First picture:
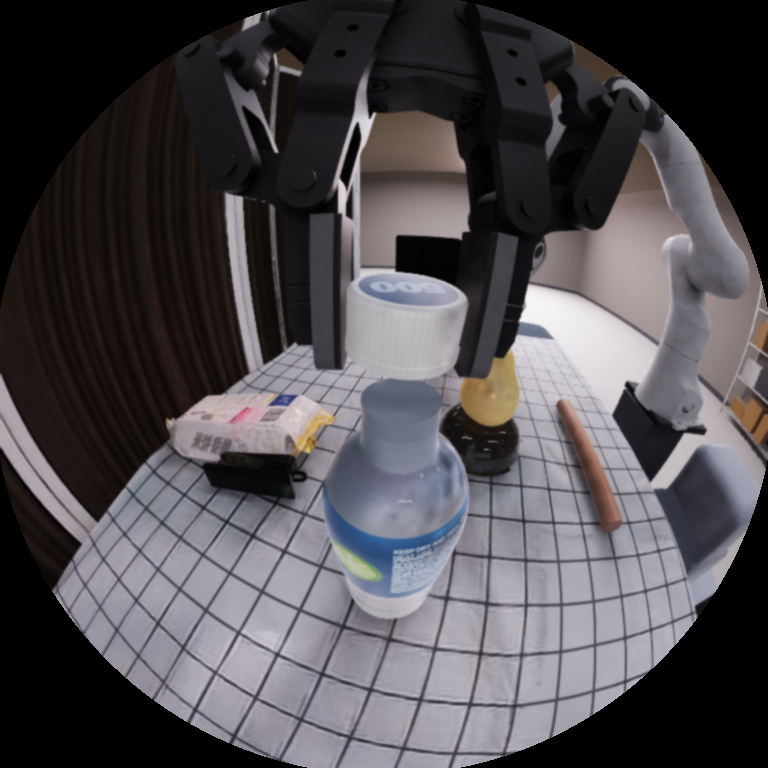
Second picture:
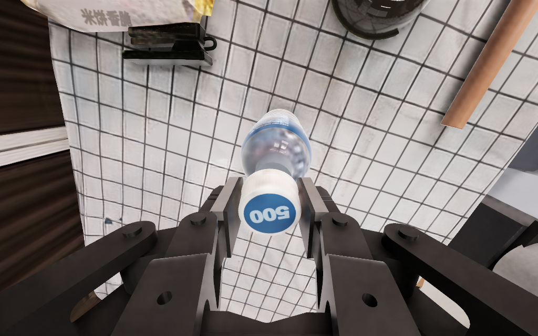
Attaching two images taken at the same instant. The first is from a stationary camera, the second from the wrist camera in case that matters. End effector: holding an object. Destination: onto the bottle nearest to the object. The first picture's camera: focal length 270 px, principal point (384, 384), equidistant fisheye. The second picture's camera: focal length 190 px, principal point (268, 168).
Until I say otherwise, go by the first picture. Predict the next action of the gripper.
Swing the object's tail end 4° to the left and 7° further from the camera, pivoting on its leading end. Then guide it straight on.
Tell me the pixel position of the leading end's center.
(401, 346)
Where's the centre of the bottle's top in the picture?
(401, 397)
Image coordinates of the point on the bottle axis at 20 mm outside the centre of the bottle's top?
(404, 336)
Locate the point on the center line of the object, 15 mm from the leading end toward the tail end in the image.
(407, 294)
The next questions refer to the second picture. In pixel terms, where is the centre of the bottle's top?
(272, 180)
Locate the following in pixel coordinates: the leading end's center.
(269, 193)
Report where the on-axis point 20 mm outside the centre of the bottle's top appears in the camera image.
(270, 196)
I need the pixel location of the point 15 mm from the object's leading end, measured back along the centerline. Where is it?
(269, 211)
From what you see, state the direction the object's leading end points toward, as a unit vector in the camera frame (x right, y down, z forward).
[0.01, -0.47, 0.88]
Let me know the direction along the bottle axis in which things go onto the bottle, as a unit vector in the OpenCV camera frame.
[0.07, -0.36, 0.93]
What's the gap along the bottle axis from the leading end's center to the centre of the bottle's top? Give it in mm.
17.1 mm
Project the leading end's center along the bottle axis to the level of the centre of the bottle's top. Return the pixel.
(271, 180)
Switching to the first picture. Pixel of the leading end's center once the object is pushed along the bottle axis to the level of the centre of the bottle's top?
(399, 397)
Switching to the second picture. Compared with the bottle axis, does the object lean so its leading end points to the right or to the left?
Left
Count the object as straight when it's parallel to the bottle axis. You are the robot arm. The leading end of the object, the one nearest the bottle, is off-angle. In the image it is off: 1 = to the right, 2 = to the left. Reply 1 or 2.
2
